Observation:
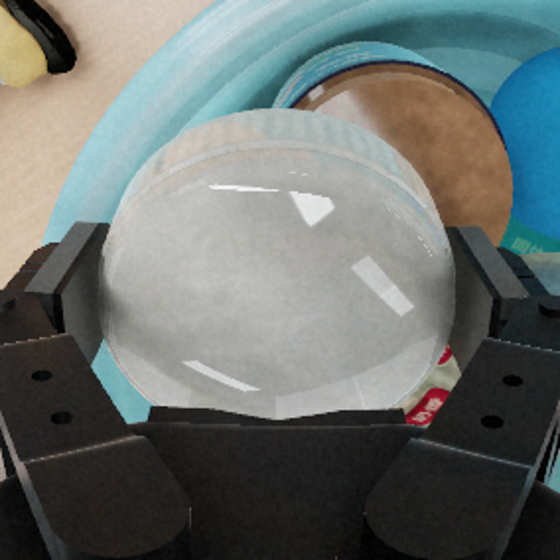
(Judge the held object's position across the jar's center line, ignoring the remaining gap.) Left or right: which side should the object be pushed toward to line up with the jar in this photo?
right

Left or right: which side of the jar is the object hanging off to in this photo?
left

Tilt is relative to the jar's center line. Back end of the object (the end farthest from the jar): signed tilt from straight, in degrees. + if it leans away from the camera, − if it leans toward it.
11°

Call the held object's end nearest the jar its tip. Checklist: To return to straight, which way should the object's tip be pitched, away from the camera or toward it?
The tip should be pitched 11° away from the camera.
